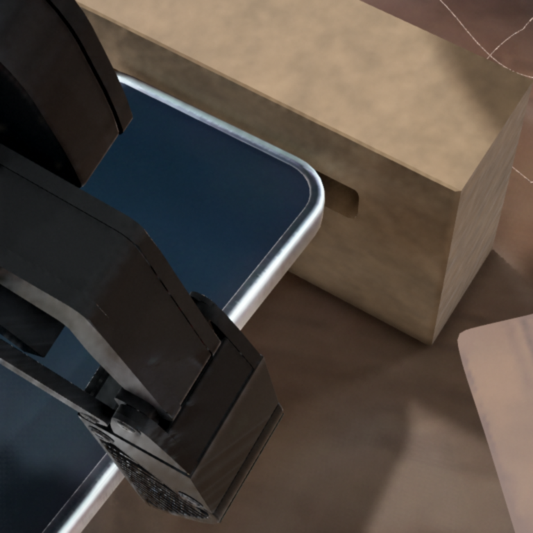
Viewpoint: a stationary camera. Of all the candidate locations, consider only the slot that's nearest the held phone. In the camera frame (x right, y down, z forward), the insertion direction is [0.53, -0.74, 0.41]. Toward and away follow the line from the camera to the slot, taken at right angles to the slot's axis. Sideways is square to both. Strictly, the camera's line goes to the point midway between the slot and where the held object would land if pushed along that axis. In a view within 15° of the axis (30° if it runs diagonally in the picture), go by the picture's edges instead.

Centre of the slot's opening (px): [223, 139]
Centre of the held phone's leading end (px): [213, 127]
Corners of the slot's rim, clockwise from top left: [93, 57], [359, 192], [357, 222], [99, 90]
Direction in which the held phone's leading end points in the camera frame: [0.53, -0.65, 0.54]
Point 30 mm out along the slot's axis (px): [161, 220]
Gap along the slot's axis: 2 mm
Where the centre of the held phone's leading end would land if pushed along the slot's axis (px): [216, 123]

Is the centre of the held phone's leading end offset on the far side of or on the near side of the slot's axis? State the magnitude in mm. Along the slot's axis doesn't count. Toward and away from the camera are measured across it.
Near side, 5 mm

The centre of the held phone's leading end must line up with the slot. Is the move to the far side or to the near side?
Far side

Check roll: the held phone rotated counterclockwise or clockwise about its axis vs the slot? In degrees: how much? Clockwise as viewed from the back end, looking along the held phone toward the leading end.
Counterclockwise, 1°

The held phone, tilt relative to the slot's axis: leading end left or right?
Right

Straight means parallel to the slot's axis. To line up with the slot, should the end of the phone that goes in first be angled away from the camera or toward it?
toward

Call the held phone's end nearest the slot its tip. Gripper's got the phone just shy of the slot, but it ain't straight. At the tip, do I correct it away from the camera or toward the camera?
Toward
